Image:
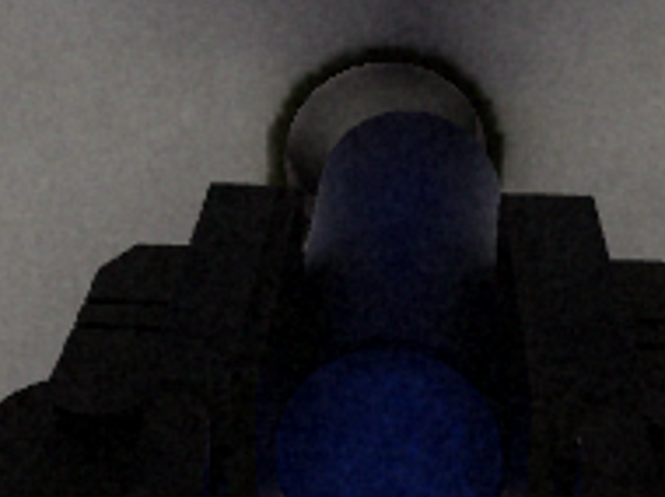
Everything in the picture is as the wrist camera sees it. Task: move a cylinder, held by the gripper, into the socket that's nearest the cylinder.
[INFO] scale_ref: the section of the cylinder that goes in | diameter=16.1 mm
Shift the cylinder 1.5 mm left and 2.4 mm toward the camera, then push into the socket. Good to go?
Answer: Not yet. Swing the cylinder's tail end 5° right, pivoting on its leading end. Then make that move, and slide it straight in.
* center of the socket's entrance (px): (385, 159)
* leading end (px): (410, 194)
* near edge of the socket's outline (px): (367, 64)
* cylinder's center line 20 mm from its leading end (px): (403, 281)
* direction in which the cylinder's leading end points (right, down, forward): [0.05, -0.25, 0.97]
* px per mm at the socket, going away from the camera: 10.7
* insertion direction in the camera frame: [-0.04, -0.27, 0.96]
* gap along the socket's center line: 3.4 mm
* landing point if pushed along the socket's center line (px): (407, 181)
